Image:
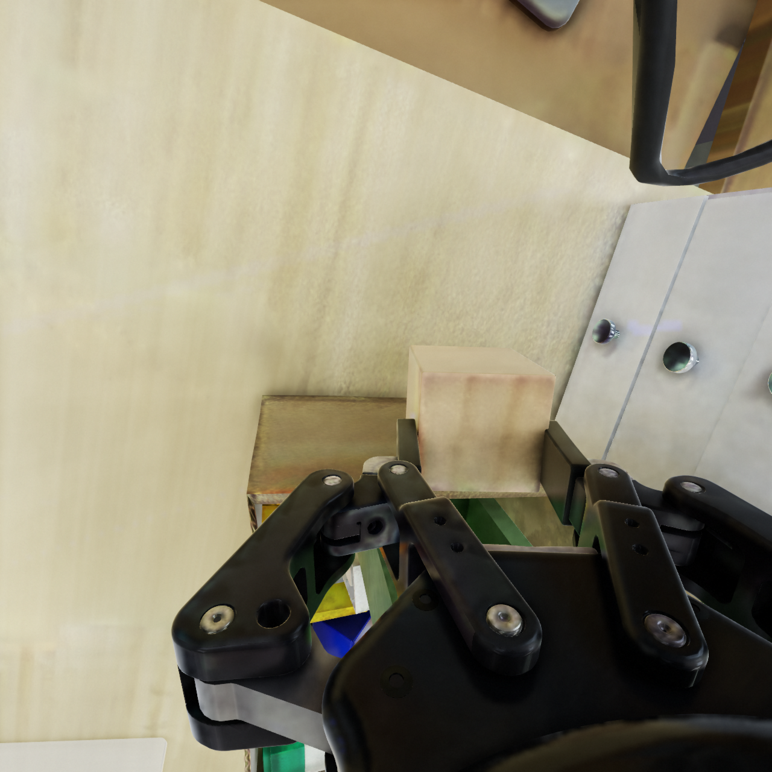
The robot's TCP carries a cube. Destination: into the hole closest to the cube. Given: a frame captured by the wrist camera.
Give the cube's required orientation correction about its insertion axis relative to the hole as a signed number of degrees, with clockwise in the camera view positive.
-10°

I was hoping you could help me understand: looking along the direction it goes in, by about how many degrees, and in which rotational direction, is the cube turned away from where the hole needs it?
10° clockwise

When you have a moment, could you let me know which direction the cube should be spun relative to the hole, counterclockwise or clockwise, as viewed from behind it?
Counterclockwise

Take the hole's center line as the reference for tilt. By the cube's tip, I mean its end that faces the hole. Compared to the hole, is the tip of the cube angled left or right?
Right.

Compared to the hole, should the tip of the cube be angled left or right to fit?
Left.

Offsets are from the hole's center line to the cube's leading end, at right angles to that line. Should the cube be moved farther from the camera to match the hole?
Yes

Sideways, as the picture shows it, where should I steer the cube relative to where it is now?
Further left
